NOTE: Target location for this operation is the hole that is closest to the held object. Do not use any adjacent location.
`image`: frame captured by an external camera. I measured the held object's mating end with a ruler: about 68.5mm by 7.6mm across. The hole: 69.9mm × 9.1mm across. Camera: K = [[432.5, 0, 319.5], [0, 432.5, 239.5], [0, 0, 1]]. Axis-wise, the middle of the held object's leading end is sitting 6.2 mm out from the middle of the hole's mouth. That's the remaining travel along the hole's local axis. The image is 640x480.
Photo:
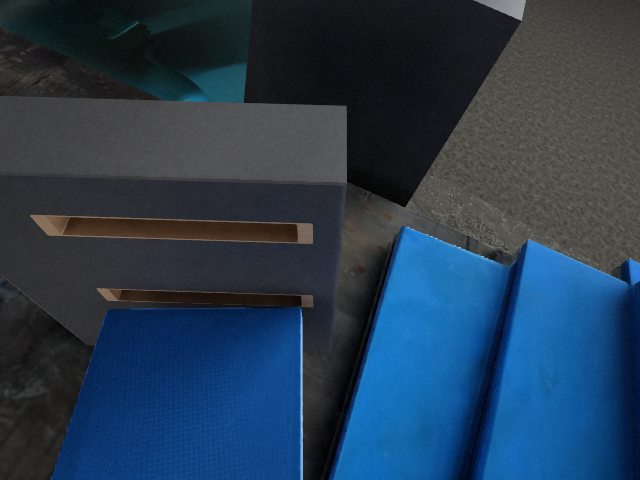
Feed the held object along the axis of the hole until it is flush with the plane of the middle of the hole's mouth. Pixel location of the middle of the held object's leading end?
x=210, y=294

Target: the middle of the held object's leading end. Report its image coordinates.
x=207, y=310

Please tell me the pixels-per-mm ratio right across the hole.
2.8

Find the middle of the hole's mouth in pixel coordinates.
x=207, y=298

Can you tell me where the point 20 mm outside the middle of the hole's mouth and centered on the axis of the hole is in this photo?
x=196, y=350

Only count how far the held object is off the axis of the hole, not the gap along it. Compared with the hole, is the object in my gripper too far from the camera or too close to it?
It's too close to the camera.

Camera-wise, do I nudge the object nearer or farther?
farther

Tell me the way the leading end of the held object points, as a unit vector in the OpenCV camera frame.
[0.01, -0.83, 0.55]

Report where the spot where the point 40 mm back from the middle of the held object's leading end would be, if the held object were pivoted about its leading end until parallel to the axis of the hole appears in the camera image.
x=184, y=431

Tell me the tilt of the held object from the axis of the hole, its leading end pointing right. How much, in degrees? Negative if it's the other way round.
-1

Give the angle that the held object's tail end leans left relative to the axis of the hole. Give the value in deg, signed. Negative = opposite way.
-1

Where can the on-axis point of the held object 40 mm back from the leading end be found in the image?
x=187, y=431

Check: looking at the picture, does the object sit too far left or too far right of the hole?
Too far right

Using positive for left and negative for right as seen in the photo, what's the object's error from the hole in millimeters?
-1.1 mm
